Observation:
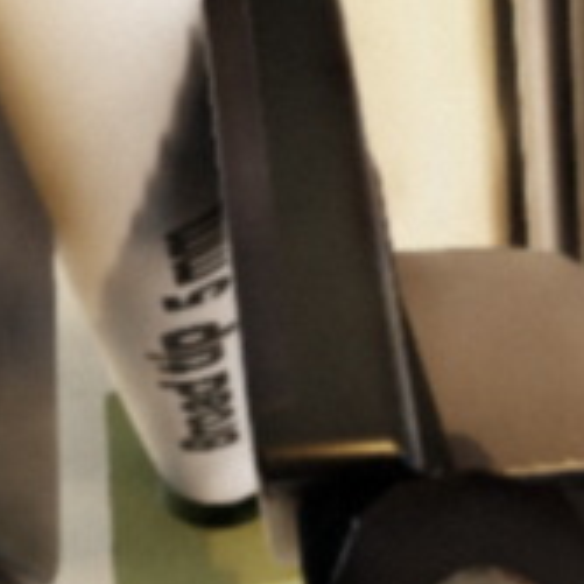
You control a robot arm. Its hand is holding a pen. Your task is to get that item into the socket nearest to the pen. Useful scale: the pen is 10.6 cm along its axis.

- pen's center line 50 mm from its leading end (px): (172, 266)
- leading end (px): (217, 439)
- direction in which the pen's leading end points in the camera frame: [0.10, 0.39, 0.92]
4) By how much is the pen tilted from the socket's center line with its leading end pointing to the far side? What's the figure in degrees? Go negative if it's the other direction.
22.8
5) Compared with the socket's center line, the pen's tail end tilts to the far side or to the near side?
near side
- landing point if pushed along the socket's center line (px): (225, 468)
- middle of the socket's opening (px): (223, 472)
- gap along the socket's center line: 0.0064 m
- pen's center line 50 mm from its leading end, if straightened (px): (126, 123)
